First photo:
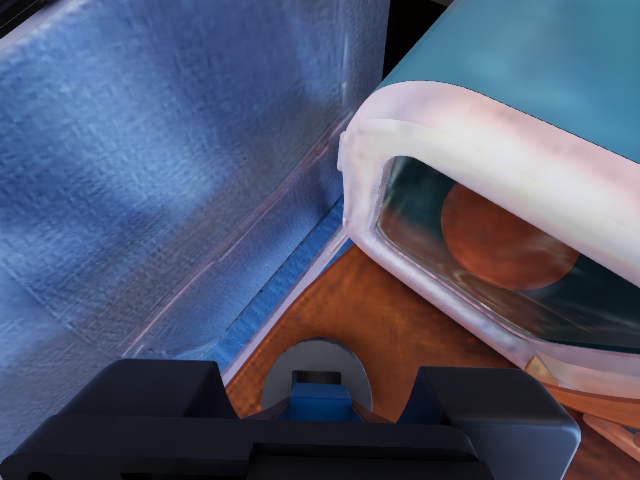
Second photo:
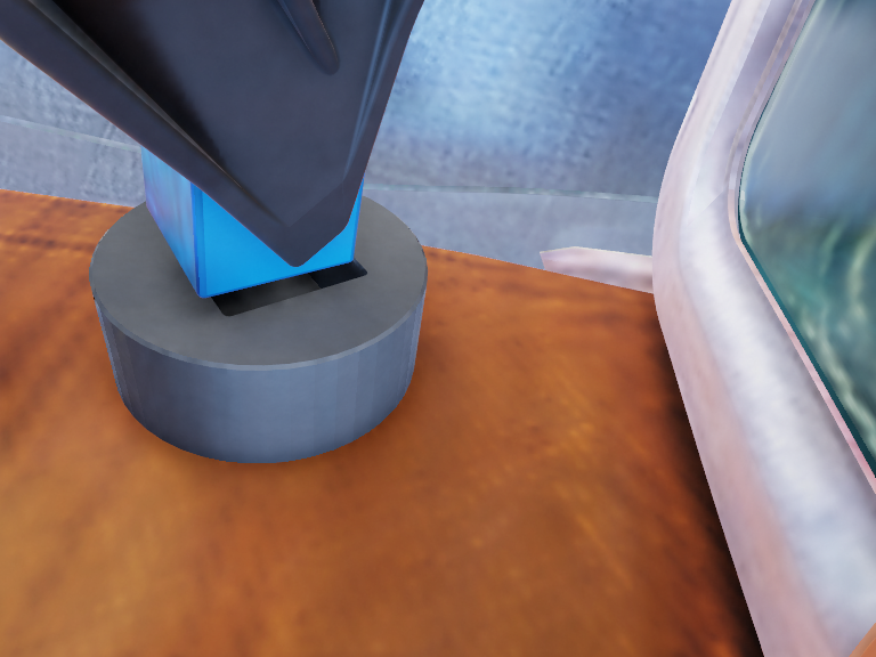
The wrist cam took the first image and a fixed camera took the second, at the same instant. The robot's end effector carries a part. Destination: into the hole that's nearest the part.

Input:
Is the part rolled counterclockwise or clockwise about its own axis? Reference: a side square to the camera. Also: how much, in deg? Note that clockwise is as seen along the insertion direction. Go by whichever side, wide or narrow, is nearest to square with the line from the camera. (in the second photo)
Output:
22° counterclockwise
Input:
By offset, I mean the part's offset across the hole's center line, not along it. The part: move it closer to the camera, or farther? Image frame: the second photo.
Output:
Farther
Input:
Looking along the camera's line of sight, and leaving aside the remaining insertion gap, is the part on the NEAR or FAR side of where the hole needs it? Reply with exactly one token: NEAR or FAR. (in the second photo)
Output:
NEAR
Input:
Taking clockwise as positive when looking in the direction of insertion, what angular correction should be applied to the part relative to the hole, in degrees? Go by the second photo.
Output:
-2°
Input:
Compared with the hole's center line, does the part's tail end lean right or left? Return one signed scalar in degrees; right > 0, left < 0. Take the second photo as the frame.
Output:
3
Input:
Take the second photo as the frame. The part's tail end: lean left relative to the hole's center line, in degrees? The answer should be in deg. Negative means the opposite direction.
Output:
-3
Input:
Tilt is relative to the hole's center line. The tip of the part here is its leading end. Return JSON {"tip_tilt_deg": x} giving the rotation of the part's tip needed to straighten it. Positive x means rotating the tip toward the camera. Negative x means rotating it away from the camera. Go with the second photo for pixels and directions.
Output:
{"tip_tilt_deg": 4}
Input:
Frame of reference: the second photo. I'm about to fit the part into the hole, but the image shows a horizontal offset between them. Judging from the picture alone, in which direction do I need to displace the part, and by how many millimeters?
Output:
Right, 3.2 mm.
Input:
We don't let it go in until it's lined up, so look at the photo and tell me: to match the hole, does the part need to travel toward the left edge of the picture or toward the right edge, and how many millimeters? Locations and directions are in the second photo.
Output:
Toward the right edge, 3.2 mm
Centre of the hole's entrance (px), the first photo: [315, 399]
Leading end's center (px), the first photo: [319, 413]
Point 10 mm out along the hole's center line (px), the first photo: [313, 404]
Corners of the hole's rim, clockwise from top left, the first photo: [291, 370], [341, 371], [341, 430], [289, 427]
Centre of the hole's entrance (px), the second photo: [267, 253]
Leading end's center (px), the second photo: [249, 234]
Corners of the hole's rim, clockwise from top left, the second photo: [166, 233], [301, 203], [369, 274], [224, 318]
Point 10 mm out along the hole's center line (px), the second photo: [265, 211]
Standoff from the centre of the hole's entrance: 7.8 mm
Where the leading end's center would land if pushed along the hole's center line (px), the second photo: [252, 267]
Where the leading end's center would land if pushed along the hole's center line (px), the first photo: [320, 408]
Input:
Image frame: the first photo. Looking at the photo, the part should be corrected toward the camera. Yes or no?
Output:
Yes
